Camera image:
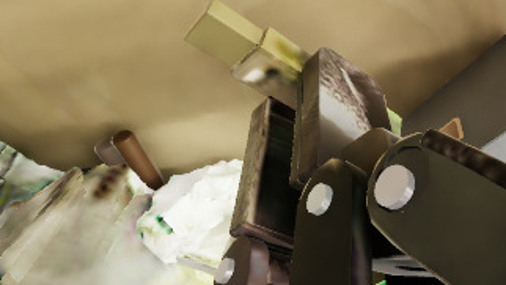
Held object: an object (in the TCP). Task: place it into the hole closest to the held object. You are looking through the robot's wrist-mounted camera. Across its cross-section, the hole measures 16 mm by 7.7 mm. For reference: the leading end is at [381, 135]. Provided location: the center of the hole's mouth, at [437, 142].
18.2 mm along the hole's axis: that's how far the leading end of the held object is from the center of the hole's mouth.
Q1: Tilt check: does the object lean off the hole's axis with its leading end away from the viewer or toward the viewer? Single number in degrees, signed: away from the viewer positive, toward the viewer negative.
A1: 7
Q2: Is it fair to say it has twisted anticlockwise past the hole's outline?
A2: No
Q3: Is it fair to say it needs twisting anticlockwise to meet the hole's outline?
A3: Yes
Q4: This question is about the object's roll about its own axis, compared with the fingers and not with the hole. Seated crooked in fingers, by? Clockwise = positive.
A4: +15°
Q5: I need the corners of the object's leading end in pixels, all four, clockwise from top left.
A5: [364, 133], [402, 115], [400, 137], [361, 153]
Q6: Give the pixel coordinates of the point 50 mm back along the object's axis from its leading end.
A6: [223, 35]
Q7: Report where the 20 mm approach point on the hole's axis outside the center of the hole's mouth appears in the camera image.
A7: [388, 111]
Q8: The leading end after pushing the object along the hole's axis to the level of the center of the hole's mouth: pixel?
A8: [426, 162]
